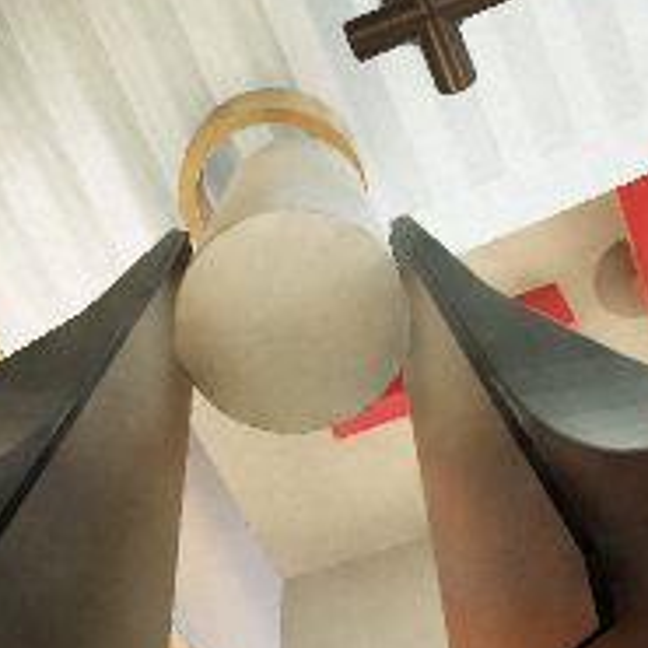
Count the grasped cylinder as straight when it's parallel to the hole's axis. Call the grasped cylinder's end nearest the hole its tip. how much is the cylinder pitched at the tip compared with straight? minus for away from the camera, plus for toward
-13°
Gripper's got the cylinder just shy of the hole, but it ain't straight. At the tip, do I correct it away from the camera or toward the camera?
Toward
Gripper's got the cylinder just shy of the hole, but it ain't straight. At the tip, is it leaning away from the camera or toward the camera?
Away
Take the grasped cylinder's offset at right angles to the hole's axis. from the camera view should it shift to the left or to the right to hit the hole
to the left
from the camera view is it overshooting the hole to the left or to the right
to the right
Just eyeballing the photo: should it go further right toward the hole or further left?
It should go further left.
